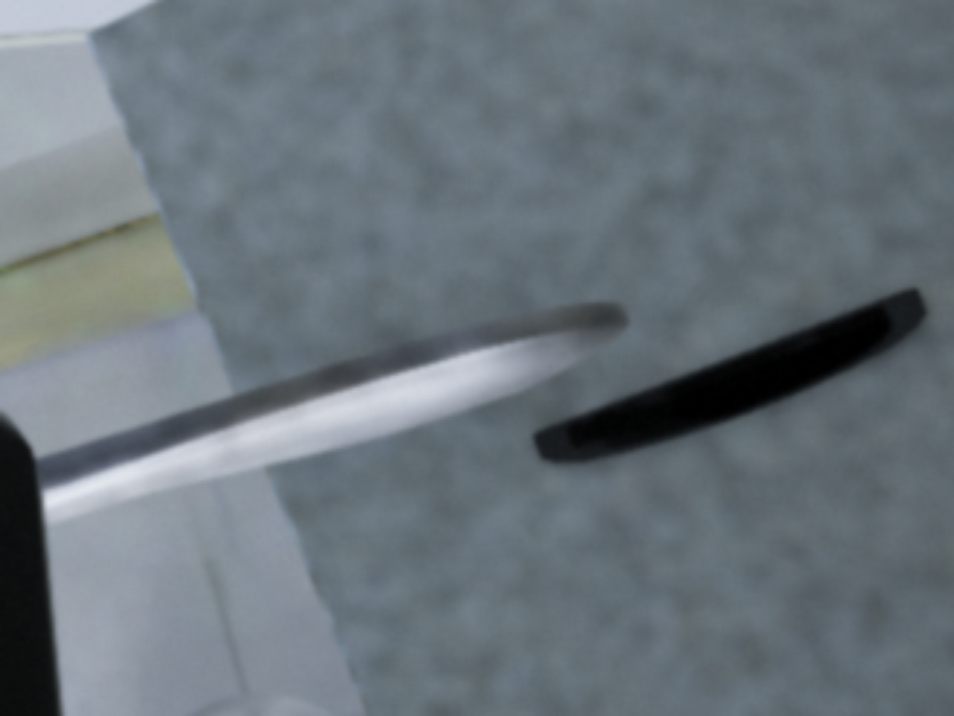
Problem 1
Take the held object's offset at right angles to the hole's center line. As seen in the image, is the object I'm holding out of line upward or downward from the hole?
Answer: upward
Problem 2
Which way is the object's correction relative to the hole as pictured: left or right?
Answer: Right
